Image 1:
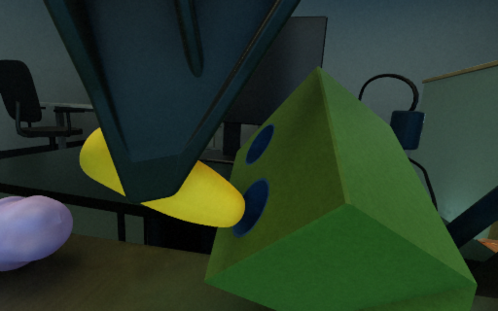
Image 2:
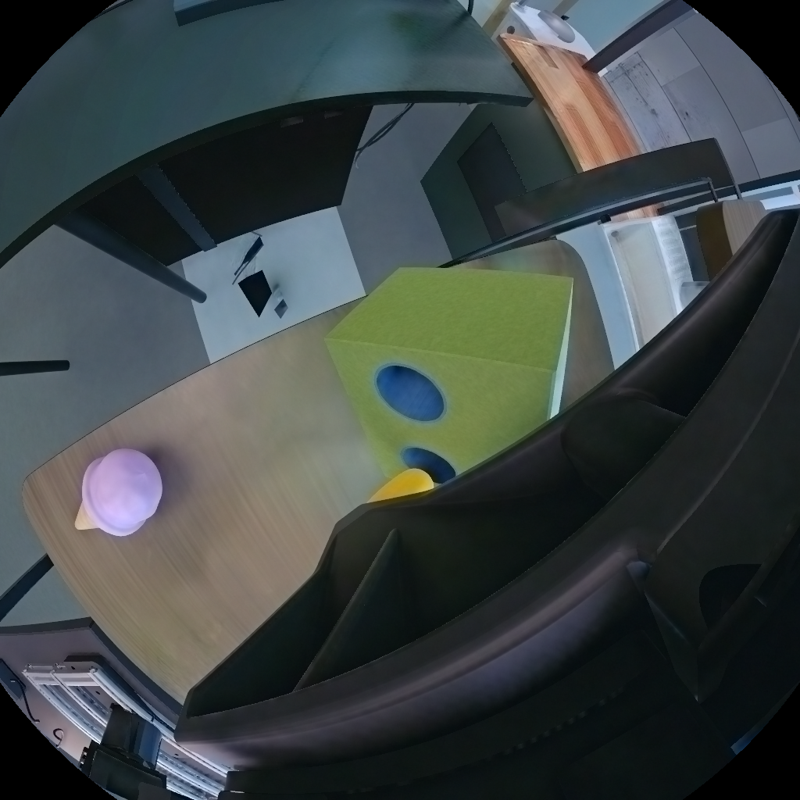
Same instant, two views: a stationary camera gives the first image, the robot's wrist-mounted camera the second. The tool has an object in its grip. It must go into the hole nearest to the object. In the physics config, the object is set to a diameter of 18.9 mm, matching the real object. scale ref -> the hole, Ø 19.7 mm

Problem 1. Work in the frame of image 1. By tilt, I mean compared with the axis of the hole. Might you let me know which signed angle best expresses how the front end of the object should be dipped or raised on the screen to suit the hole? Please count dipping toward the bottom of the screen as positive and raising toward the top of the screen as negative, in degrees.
+2°
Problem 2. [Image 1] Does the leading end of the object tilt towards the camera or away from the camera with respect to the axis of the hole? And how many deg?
towards, 7 degrees
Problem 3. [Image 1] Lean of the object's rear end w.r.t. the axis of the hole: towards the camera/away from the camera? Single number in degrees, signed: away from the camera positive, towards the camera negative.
+7
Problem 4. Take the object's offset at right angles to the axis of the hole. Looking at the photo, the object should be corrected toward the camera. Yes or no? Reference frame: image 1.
No
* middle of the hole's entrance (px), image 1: [249, 206]
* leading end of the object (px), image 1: [242, 214]
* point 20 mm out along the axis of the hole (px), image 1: [197, 178]
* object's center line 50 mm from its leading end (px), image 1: [89, 143]
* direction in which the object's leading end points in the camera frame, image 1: [0.87, 0.46, 0.20]
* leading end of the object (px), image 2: [424, 474]
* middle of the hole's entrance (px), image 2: [428, 466]
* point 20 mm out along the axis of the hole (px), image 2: [401, 516]
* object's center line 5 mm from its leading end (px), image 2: [416, 484]
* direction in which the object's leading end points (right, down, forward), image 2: [0.56, -0.63, 0.54]
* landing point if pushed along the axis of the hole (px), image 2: [426, 470]
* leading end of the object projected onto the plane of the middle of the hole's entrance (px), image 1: [245, 216]
